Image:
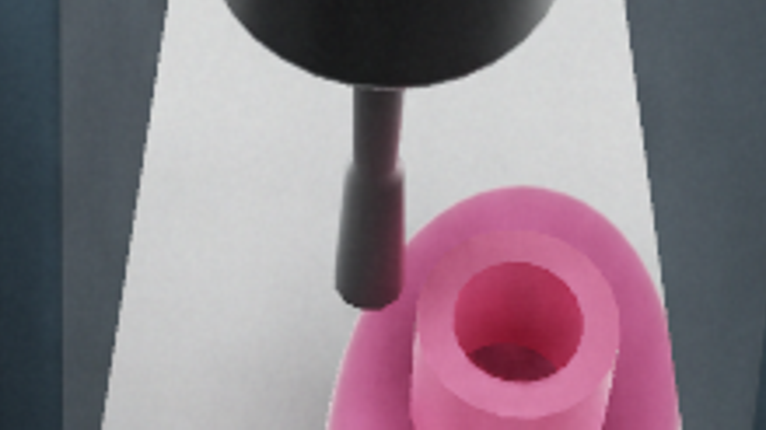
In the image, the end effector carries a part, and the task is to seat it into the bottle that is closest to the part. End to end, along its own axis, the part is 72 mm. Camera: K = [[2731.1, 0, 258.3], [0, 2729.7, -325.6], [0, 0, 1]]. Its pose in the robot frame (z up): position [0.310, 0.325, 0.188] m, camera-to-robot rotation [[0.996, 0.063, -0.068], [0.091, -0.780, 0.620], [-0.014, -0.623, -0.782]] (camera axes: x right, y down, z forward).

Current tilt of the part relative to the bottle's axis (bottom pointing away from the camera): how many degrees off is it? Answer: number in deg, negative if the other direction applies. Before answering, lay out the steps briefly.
If it were straight, the part would be seen about 26° from end-on
It's seen about 27° from end-on
Its top leans 27 - 26 = 1° away from the camera, so its bottom points towards the camera
Answer: -1
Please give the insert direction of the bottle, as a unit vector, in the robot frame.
[0.00, 0.00, -1.00]
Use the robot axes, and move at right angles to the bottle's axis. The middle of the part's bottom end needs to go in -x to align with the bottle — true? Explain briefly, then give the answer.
Move right ≈ 8.3 mm, along [1.00, -0.03, 0.00]
Move away from the camera ≈ -1.2 mm, along [0.03, 1.00, 0.00]
x: 8.3 × 1.0 + -1.2 × 0.03 = 8.3 mm
Answer: No
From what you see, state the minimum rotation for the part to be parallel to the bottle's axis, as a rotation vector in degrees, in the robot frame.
[1, 0, 0]
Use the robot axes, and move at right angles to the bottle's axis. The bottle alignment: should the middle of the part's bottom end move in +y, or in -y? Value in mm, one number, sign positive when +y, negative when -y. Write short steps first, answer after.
Move right ≈ 8.3 mm, along [1.00, -0.03, 0.00]
Move away from the camera ≈ -1.2 mm, along [0.03, 1.00, 0.00]
y: 8.3 × -0.03 + -1.2 × 1.0 = -1.4 mm
Answer: -1.4
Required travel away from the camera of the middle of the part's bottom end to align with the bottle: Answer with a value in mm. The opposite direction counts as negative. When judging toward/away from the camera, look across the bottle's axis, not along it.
-1.2
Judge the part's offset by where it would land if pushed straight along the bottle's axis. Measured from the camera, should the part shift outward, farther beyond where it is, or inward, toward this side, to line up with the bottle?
Inward
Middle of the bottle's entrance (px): (518, 321)
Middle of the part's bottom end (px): (368, 278)
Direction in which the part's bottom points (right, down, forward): [0.01, 0.64, 0.77]
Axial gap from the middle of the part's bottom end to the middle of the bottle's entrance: 0.8 mm
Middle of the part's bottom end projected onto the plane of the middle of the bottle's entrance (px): (368, 284)
